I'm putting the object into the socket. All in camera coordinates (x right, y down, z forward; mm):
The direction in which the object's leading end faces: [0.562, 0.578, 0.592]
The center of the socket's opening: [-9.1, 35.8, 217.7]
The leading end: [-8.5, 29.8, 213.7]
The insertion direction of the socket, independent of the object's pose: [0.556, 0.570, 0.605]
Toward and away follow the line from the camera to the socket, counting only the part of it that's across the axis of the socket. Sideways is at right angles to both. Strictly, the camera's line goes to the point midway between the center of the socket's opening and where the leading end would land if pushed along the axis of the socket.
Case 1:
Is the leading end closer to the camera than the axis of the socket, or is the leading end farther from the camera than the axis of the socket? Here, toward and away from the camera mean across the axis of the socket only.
closer
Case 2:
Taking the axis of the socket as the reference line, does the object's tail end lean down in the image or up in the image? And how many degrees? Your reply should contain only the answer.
0°
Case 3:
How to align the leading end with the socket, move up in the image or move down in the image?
down
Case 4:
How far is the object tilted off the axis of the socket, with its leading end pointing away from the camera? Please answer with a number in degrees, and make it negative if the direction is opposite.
-1
